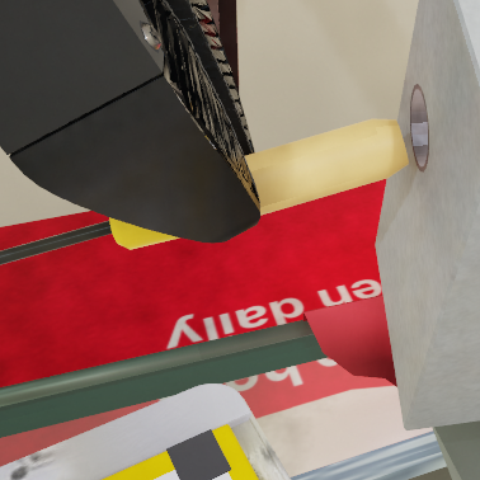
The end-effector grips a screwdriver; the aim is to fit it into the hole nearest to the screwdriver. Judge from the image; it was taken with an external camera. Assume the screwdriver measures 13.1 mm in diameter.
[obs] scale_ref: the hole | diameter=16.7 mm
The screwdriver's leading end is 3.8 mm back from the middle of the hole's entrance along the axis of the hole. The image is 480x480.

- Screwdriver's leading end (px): [402, 141]
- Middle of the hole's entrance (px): [419, 127]
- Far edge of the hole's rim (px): [411, 128]
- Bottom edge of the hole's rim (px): [421, 167]
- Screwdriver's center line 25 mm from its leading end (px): [289, 174]
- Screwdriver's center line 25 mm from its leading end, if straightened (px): [285, 149]
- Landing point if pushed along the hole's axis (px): [418, 140]
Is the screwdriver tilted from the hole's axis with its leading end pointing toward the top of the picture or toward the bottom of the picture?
Up
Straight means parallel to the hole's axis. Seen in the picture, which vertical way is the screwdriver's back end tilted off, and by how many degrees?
Down, 12.5°
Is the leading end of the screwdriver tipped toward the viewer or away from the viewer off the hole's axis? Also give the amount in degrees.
6.6 degrees toward
